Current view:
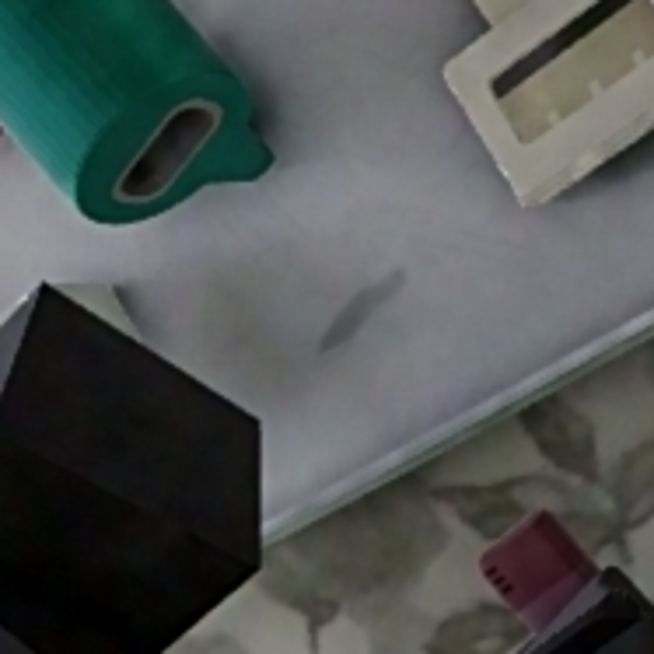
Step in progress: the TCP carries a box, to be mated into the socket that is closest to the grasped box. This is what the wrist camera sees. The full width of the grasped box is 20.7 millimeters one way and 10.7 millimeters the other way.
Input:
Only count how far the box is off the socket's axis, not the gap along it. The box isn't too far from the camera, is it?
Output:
Yes, it is.
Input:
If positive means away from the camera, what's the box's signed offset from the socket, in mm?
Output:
+11 mm
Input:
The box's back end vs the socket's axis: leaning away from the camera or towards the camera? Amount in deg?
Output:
away, 5°
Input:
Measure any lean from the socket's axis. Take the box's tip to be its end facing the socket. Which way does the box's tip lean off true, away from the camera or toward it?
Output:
Toward
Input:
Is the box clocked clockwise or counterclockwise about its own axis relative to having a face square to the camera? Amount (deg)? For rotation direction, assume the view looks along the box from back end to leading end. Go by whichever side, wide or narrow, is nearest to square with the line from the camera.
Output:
counterclockwise, 22°
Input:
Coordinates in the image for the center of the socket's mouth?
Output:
(168, 153)
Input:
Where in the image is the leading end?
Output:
(507, 533)
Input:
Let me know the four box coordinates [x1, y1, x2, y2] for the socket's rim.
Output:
[120, 107, 214, 196]
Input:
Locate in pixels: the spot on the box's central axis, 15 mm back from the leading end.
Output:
(552, 584)
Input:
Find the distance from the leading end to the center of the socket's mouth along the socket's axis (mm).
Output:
103 mm
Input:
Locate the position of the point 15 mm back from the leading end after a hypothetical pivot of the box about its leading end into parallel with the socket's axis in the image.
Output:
(553, 584)
